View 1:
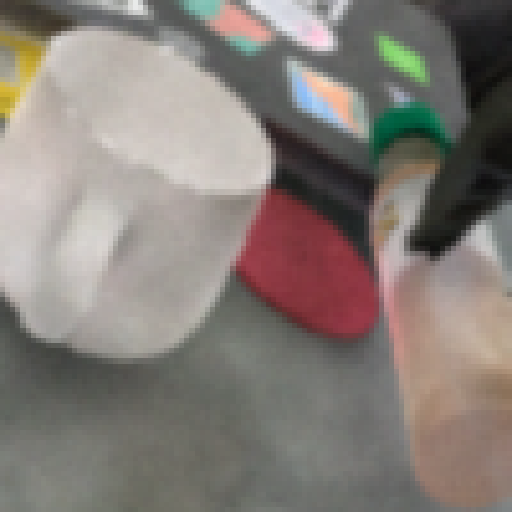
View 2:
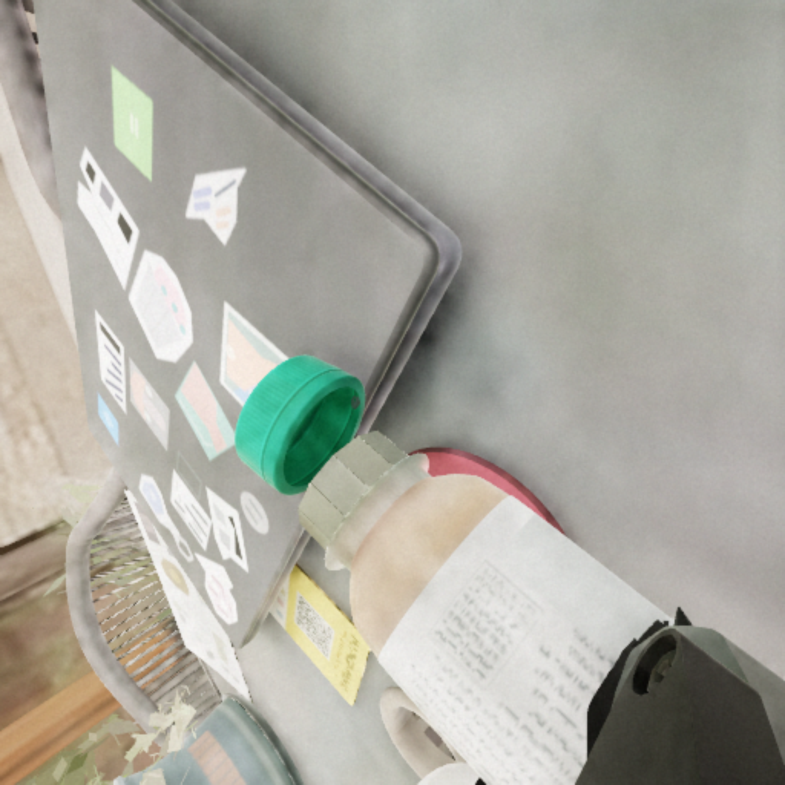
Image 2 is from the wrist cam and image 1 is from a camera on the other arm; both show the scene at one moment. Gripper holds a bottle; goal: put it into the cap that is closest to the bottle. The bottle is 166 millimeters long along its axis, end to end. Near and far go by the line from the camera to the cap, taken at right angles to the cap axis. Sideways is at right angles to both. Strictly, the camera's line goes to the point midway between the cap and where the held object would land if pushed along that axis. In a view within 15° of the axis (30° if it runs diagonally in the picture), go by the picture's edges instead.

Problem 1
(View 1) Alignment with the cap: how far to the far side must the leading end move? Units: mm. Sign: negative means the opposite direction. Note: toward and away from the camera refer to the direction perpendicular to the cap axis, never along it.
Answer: +7.1

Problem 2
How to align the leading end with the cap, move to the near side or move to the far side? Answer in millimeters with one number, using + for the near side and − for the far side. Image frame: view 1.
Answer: -7.1

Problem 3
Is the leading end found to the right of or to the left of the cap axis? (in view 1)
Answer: left

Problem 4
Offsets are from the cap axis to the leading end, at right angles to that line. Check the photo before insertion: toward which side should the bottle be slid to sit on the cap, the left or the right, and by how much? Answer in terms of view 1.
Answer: The right, 2.2 mm

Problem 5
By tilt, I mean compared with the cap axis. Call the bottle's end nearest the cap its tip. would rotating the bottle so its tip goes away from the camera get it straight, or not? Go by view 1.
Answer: no
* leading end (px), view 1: (411, 170)
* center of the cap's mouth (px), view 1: (413, 162)
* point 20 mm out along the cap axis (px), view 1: (422, 194)
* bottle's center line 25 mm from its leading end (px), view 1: (422, 206)
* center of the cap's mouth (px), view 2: (324, 437)
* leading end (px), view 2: (344, 478)
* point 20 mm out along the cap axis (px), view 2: (377, 471)
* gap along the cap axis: 11.6 mm
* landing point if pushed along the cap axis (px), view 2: (315, 458)
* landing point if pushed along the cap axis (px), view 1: (406, 152)
